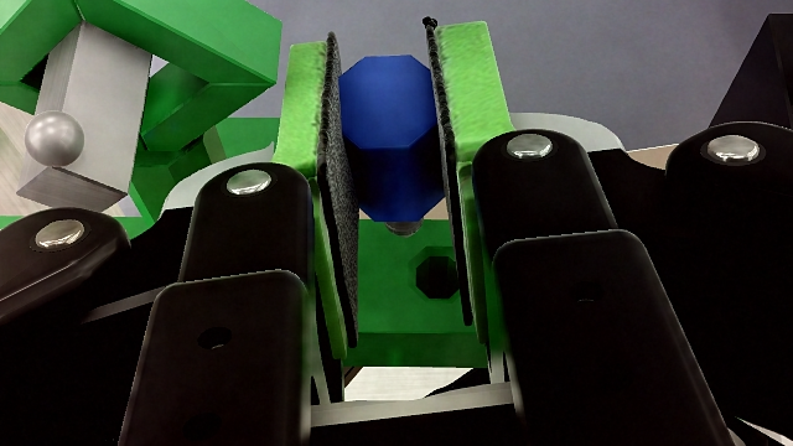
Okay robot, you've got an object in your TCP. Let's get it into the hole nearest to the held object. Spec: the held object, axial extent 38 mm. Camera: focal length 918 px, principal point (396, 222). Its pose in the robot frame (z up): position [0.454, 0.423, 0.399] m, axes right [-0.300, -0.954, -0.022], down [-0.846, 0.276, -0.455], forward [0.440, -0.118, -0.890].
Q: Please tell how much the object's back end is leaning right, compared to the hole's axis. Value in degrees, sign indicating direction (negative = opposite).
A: -3

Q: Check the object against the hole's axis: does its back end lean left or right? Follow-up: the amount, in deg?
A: 3° left

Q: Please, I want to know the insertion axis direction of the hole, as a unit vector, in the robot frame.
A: [0.00, 0.00, -1.00]

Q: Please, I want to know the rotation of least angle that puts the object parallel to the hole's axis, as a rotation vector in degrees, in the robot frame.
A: [3, -2, 0]

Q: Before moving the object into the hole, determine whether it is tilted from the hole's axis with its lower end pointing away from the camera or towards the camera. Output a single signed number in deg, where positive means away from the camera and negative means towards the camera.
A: -1

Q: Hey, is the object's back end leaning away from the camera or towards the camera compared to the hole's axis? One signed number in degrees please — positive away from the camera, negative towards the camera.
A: 1

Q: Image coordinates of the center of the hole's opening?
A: (439, 274)

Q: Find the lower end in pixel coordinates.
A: (405, 228)

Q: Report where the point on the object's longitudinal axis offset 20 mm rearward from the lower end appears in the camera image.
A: (396, 168)

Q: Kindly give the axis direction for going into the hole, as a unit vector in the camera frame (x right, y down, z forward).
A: [0.02, 0.46, 0.89]

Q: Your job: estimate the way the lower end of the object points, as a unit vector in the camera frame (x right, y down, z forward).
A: [0.08, 0.47, 0.88]

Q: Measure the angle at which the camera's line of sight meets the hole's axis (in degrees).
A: 24

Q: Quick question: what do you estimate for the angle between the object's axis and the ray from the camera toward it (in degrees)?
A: 28

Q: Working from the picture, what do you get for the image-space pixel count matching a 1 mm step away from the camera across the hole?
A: 4.7

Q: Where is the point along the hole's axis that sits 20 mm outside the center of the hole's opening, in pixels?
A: (441, 227)

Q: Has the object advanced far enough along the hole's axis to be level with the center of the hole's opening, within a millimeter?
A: no

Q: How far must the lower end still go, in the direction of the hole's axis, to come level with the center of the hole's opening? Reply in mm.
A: 20.8 mm

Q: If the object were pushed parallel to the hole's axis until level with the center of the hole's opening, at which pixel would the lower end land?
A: (406, 277)

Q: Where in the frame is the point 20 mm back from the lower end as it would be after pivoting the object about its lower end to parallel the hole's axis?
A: (403, 169)
